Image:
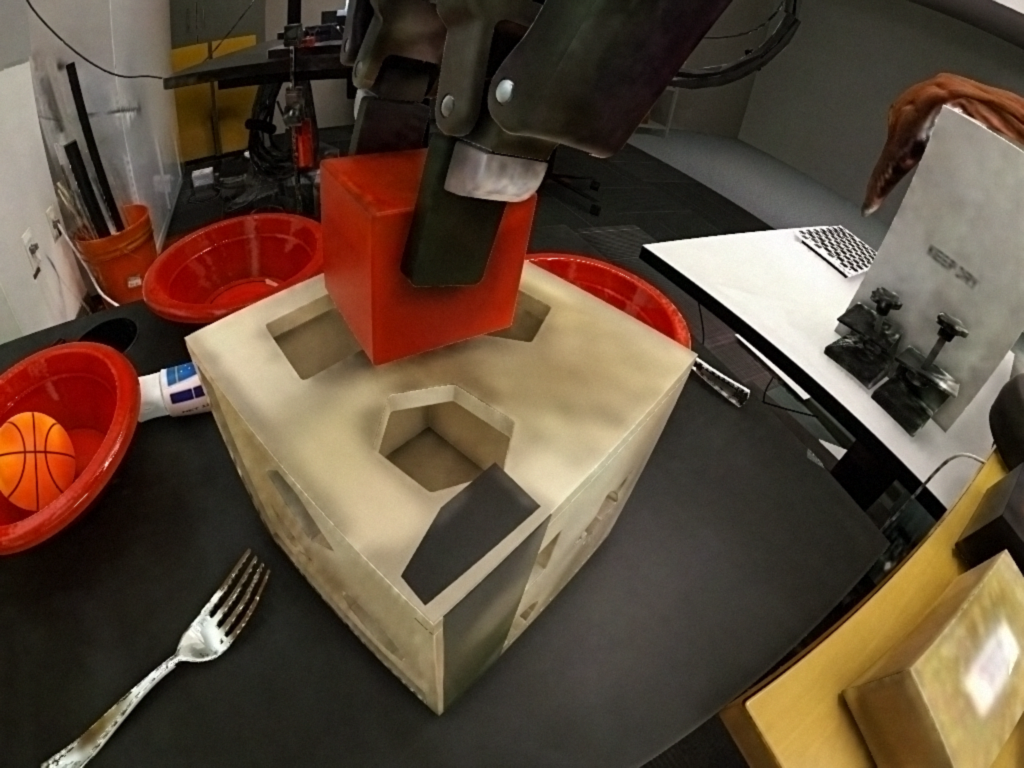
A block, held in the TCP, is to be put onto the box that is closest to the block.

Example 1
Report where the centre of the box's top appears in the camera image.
[443, 341]

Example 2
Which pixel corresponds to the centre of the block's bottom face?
[414, 306]

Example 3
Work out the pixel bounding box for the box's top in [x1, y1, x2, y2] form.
[183, 222, 700, 628]

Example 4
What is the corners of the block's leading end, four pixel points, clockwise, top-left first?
[324, 288], [444, 261], [512, 327], [374, 369]

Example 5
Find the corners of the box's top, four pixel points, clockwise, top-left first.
[183, 338], [451, 222], [700, 353], [435, 628]

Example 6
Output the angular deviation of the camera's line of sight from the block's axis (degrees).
56 degrees

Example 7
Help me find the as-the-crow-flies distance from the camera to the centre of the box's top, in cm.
17.1 cm

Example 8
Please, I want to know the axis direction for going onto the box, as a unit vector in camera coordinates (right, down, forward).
[-0.12, 0.73, 0.68]

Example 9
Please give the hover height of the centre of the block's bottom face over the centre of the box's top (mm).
14.5 mm

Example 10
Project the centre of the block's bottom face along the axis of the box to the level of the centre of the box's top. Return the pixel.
[414, 341]

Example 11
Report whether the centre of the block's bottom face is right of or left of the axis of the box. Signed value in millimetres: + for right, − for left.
-10.1

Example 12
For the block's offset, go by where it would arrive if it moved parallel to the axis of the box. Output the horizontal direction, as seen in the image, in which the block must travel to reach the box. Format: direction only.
right

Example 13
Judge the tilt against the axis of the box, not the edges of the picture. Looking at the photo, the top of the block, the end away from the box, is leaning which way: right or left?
right

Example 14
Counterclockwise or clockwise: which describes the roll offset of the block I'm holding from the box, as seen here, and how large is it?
Clockwise, 15°.

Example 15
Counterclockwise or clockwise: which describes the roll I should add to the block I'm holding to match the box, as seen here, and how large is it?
Counterclockwise, 15°.

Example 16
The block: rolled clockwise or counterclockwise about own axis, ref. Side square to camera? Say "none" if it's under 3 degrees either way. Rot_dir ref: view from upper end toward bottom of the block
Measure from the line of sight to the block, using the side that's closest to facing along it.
counterclockwise
